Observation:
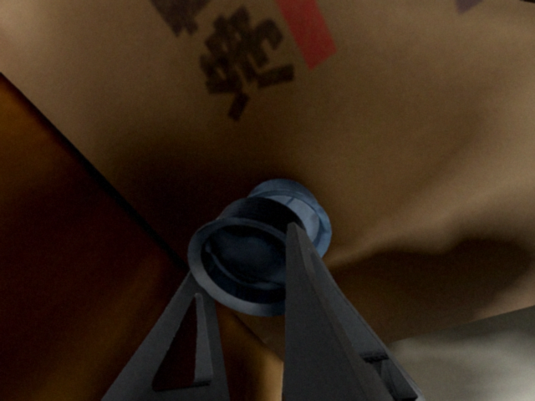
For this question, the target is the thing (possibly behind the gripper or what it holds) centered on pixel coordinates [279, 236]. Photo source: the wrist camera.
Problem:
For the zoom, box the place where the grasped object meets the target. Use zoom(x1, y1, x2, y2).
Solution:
zoom(150, 90, 420, 360)
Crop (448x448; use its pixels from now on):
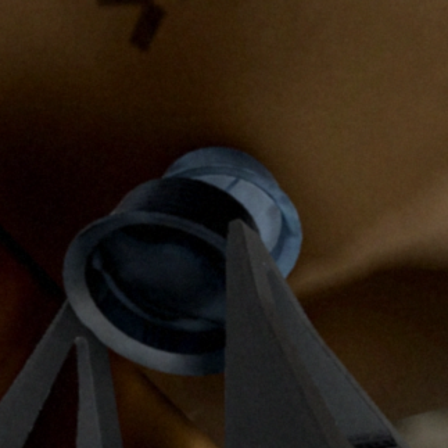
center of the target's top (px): (215, 242)
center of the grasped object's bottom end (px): (187, 242)
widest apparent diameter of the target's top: 169 px
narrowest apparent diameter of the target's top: 140 px
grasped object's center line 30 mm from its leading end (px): (166, 293)
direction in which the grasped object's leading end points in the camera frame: [0.22, -0.46, 0.86]
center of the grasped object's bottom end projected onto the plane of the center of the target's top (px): (188, 236)

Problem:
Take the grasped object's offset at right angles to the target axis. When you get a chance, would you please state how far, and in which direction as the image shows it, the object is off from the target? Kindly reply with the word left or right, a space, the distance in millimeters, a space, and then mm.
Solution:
left 13 mm

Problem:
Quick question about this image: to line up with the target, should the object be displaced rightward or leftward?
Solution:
It should be displaced rightward.

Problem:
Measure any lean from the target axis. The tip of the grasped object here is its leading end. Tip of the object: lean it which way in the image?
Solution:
Left

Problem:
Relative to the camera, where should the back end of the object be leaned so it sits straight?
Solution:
Toward the camera

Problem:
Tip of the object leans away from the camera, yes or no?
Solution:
No
